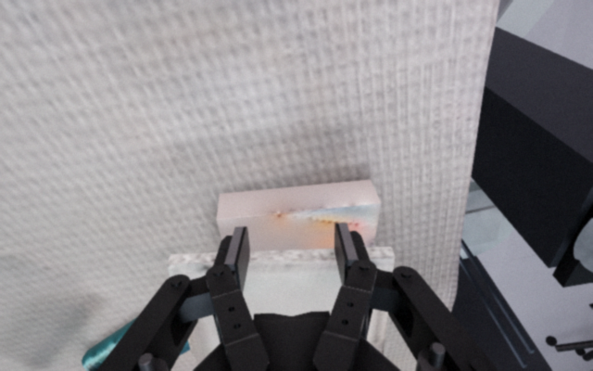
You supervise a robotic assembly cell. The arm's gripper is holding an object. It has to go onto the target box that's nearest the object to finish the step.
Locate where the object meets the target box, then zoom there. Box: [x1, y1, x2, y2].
[70, 11, 430, 371]
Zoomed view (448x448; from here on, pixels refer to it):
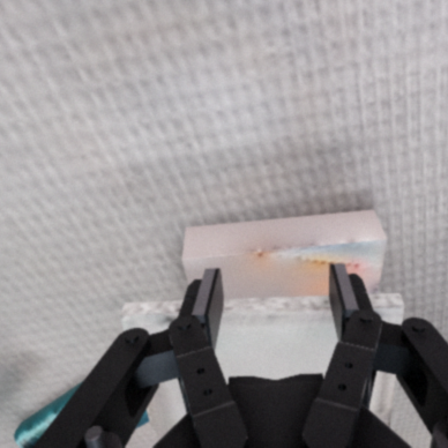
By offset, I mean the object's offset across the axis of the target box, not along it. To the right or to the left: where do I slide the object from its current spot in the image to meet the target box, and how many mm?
To the right, 16 mm
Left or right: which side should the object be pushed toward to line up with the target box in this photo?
right
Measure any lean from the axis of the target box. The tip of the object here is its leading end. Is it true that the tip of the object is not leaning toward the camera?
Yes
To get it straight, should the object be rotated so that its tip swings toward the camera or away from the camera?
Toward the camera
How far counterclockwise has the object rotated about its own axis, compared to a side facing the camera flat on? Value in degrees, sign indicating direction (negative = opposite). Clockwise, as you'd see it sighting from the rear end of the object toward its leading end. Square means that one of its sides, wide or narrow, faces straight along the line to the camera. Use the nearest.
2
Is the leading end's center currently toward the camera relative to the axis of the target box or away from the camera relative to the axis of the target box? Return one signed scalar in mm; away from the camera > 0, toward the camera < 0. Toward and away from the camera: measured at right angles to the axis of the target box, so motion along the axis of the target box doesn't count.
-3
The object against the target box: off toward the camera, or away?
toward the camera
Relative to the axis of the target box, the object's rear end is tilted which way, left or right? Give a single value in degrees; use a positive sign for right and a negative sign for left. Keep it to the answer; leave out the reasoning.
-4
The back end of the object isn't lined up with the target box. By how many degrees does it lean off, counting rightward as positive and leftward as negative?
-4°
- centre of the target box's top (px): [287, 302]
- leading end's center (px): [269, 364]
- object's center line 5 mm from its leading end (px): [268, 372]
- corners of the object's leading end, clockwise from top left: [122, 299], [406, 291], [385, 417], [157, 423]
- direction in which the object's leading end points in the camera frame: [-0.02, -0.51, 0.86]
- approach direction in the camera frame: [-0.10, -0.62, 0.78]
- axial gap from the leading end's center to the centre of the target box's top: 46 mm
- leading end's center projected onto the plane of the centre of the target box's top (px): [263, 302]
